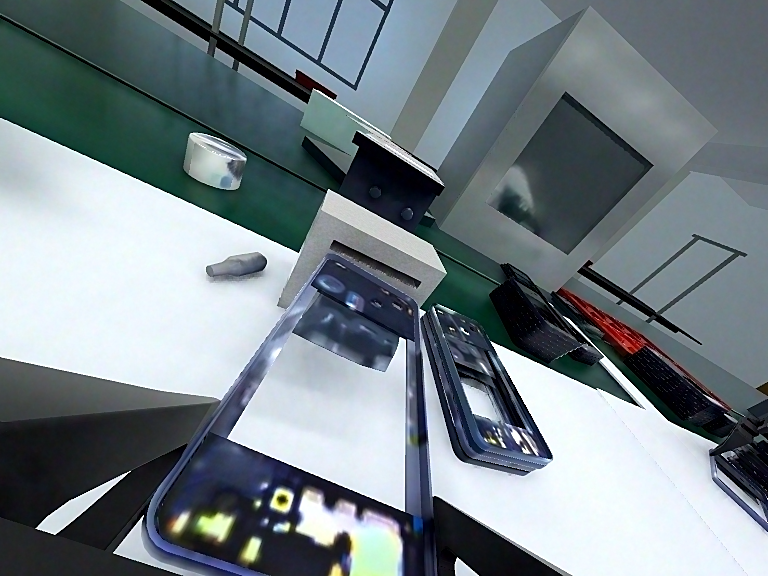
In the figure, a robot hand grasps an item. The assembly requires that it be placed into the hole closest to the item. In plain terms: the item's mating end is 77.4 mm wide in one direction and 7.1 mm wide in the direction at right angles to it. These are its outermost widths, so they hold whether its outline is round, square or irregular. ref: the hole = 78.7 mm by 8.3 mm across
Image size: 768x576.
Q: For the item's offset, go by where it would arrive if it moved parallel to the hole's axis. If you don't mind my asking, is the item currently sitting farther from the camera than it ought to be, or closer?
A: farther
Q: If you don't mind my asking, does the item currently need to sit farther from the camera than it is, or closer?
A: closer
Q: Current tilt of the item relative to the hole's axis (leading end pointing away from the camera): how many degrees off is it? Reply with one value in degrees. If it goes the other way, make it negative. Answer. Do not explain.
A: 6.4
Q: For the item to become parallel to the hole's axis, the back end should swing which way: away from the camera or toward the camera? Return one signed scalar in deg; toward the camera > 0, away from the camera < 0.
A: -6.4
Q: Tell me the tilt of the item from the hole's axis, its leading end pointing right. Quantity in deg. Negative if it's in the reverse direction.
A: 8.2
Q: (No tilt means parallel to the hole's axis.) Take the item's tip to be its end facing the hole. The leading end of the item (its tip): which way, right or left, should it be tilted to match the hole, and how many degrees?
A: Left, 8.2°
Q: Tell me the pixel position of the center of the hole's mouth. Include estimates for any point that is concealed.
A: [377, 266]
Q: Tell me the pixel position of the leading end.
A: [373, 279]
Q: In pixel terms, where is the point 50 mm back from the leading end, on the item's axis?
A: [364, 316]
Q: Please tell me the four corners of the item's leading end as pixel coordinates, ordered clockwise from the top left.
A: [335, 252], [414, 298], [409, 304], [330, 259]
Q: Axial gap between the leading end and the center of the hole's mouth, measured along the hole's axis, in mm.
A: 12.9 mm
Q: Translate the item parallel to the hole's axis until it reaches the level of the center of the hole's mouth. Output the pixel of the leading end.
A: [372, 270]
